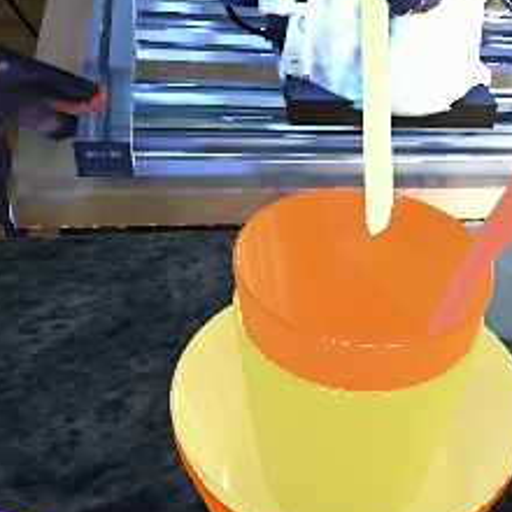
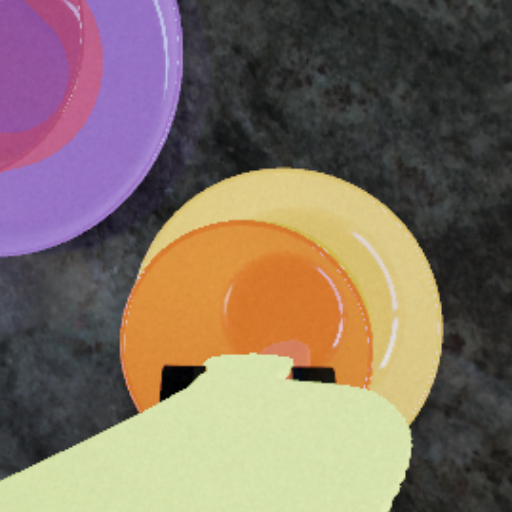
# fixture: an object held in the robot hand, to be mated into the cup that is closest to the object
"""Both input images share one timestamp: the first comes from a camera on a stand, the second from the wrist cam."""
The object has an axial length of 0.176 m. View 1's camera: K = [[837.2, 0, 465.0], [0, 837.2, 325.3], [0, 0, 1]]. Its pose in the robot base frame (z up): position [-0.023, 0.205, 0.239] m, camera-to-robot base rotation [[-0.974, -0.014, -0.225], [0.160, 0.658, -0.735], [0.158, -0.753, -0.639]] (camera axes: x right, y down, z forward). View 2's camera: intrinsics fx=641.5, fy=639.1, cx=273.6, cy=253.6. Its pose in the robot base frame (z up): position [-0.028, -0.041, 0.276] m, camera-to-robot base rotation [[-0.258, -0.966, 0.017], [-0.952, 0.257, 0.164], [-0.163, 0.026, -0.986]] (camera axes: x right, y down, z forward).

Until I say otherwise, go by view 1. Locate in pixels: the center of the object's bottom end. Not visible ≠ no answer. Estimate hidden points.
[377, 232]

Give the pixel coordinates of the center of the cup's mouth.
[367, 258]

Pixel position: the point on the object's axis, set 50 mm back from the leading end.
[371, 57]

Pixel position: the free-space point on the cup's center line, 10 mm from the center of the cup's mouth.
[370, 230]

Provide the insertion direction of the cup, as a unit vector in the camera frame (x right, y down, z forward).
[-0.16, 0.75, 0.64]

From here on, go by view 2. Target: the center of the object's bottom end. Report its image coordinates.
[252, 359]

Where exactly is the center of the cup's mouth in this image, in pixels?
[242, 349]

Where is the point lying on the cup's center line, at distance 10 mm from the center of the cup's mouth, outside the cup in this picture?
[234, 355]

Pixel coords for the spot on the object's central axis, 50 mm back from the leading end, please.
[246, 368]

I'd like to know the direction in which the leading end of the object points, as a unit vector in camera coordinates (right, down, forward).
[-0.01, 0.13, 0.99]

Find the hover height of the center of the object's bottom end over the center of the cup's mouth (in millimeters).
7 mm

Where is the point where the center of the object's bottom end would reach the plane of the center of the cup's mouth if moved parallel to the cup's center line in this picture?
[257, 355]

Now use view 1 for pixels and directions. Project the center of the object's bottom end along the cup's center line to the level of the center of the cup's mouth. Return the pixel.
[375, 251]

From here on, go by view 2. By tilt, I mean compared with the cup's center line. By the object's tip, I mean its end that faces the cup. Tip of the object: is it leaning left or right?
Left.

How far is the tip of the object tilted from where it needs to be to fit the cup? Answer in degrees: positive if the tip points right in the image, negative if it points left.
-10°

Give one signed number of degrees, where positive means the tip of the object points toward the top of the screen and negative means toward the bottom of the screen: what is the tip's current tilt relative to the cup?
-9

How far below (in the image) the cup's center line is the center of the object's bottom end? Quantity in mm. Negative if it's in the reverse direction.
2

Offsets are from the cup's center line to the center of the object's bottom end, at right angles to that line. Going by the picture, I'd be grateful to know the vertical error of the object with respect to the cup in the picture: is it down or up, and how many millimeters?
Down, 2 mm
